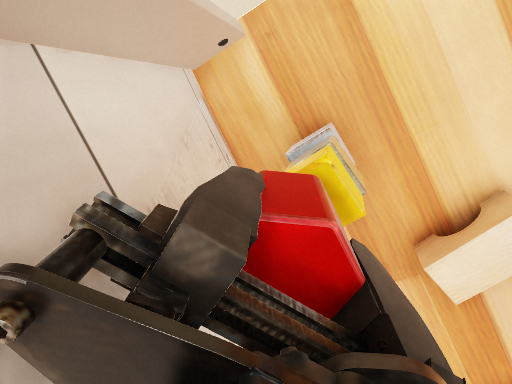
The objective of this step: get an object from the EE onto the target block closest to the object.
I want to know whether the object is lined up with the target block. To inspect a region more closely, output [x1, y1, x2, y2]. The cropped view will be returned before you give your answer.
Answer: [150, 154, 380, 384]
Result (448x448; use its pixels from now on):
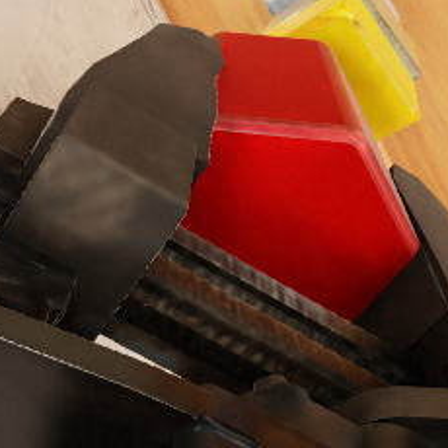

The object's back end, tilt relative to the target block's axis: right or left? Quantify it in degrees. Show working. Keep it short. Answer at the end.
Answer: Leading end at [261, 125]
30 mm back along its center line: [264, 205]
If it were straight, that would be at [229, 193]
The difference has a component of 37.1 px right
At about 6.51 px/mm, that's 37.1 / 6.51 = 5.7 mm
Its back end leans asin(5.7 / 30) = 11° that way, so its leading end points left
Answer: 11° right

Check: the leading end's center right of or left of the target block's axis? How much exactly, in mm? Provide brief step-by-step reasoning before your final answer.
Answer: Leading end at [261, 125], target block at [320, 97]
Gap along the axis ≈ 8.5 mm
Pushed straight on, it lands at [267, 111]
Its miss has a component of 44.7 px left
Scale that way ≈ 4.85 px/mm
Offset = 44.7 / 4.85 = 9.2 mm
Answer: 9.2 mm left

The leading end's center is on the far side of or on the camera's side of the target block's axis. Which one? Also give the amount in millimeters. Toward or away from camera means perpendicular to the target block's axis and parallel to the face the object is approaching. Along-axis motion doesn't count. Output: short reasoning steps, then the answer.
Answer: Leading end at [261, 125], target block at [320, 97]
Gap along the axis ≈ 8.5 mm
Pushed straight on, it lands at [267, 111]
Its miss has a component of 30.2 px away from the camera
Scale that way ≈ 4.51 px/mm
Offset = 30.2 / 4.51 = 6.7 mm
Answer: 6.7 mm to the far side
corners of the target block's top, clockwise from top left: [223, 76], [345, 1], [422, 120], [296, 185]
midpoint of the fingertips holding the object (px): [266, 158]
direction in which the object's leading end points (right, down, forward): [0.06, -0.34, 0.94]
